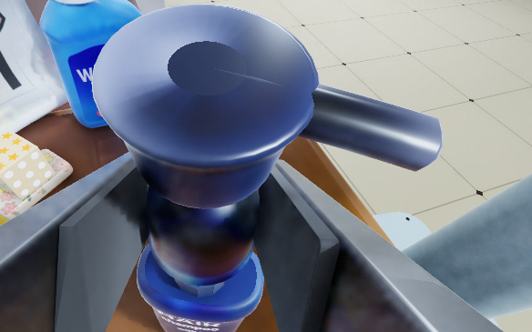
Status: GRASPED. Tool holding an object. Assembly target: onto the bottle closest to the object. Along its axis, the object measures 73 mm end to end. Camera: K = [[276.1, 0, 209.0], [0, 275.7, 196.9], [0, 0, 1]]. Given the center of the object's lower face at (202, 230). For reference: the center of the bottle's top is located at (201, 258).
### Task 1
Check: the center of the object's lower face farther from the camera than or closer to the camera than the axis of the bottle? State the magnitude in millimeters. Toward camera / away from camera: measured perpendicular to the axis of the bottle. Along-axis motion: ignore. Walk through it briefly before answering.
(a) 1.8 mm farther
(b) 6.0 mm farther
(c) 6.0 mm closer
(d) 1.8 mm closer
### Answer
Lower end at (202, 230), bottle at (201, 258)
Gap along the axis ≈ 44.8 mm
Pushed straight on, it lands at (200, 269)
Its miss has a component of 11.0 px closer to the camera
Scale that way ≈ 1.83 px/mm
Offset = 11.0 / 1.83 = 6.0 mm
=> c
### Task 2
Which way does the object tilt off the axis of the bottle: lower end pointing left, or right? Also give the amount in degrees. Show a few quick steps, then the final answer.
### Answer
Lower end at (202, 230)
50 mm back along its center line: (204, 154)
If it were straight, that would be at (207, 133)
The difference has a component of 1.4 px left
At about 4.34 px/mm, that's 1.4 / 4.34 = 0.3 mm
Its back end leans asin(0.3 / 50) = 0° that way
=> 0°
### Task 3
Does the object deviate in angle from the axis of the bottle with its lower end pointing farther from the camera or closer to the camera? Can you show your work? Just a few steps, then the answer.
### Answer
If it were straight, the object would be seen about 27° from end-on
It's seen about 20° from end-on
Its back end leans 27 - 20 = 7° closer to the camera, so its lower end points farther from the camera
=> farther
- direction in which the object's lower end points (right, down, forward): [-0.03, 0.45, 0.89]
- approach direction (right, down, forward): [-0.04, 0.56, 0.83]
